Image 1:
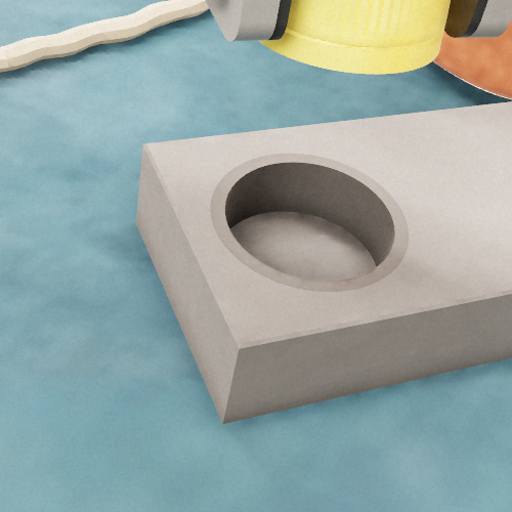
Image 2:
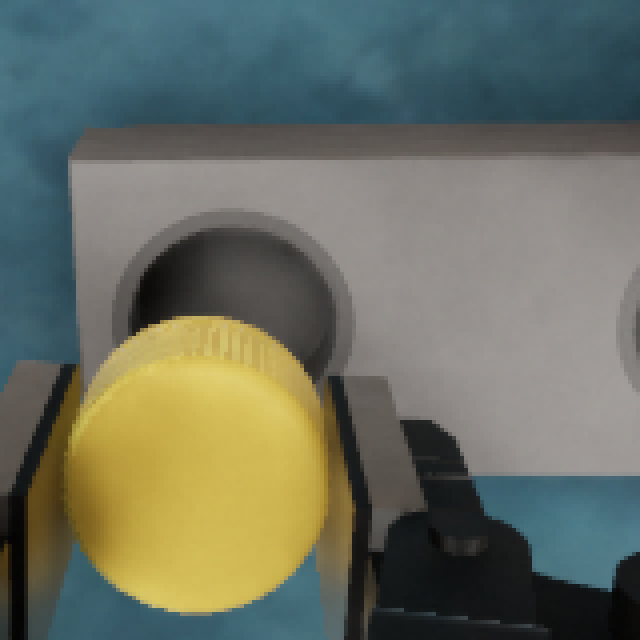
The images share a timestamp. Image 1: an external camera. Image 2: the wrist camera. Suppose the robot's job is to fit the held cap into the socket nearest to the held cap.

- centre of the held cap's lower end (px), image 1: [342, 30]
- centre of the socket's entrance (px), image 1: [310, 218]
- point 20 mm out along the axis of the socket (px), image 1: [334, 127]
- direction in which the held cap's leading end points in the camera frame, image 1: [-0.14, 0.80, 0.59]
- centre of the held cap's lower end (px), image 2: [201, 436]
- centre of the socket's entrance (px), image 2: [233, 326]
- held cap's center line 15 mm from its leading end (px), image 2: [197, 474]
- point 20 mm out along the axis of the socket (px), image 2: [227, 381]
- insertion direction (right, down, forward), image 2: [0.02, -0.32, 0.95]
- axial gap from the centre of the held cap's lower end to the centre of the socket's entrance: 3.78 cm
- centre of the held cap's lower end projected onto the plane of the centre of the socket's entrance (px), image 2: [216, 322]
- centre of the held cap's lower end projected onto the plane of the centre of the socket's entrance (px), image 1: [297, 218]
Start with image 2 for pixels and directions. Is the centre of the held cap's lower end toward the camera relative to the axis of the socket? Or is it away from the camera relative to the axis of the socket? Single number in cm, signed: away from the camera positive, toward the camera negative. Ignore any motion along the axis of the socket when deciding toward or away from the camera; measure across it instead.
-0.02
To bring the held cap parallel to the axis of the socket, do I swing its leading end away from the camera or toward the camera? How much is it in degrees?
10 deg toward
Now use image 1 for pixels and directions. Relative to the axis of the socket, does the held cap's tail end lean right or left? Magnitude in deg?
4 deg left
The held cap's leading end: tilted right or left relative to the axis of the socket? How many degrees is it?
4 deg right
